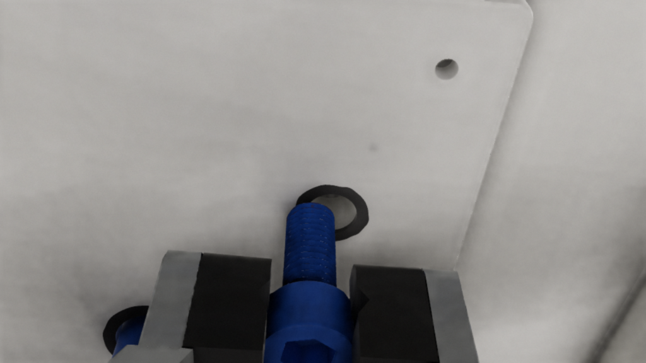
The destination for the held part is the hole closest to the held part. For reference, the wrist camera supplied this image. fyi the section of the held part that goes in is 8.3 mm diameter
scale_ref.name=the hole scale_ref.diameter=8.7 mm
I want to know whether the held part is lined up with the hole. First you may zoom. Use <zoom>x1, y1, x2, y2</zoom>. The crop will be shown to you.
<zoom>150, 120, 390, 360</zoom>
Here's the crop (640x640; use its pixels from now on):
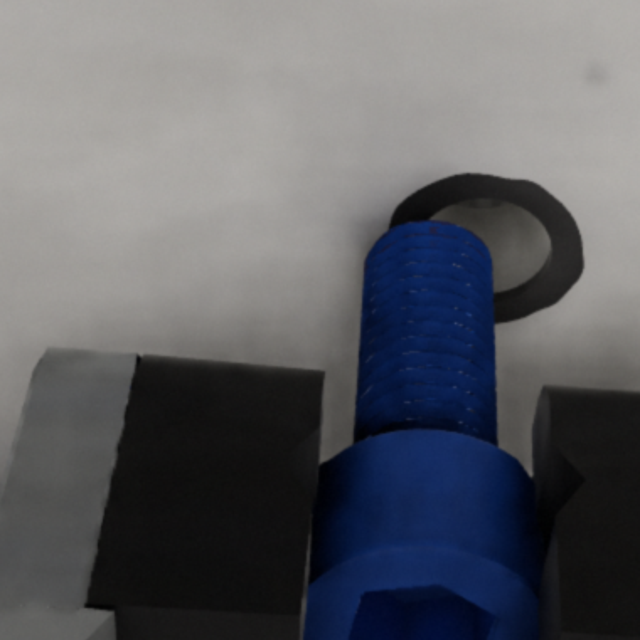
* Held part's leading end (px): (428, 263)
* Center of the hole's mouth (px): (483, 252)
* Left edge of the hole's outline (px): (414, 252)
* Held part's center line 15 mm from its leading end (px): (423, 435)
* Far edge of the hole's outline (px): (482, 303)
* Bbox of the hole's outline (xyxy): [415, 198, 551, 302]
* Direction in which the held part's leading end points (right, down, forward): [0.00, -0.60, 0.80]
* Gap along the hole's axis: 1 mm
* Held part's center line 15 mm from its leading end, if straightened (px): (424, 435)
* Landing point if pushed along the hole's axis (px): (428, 253)
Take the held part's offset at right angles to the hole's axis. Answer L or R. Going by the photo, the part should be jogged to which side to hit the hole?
R
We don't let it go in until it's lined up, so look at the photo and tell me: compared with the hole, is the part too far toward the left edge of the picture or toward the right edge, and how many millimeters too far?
Toward the left edge, 3 mm
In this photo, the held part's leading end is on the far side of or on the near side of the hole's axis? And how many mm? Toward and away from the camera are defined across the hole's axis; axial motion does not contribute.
0 mm
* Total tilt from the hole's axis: 0°
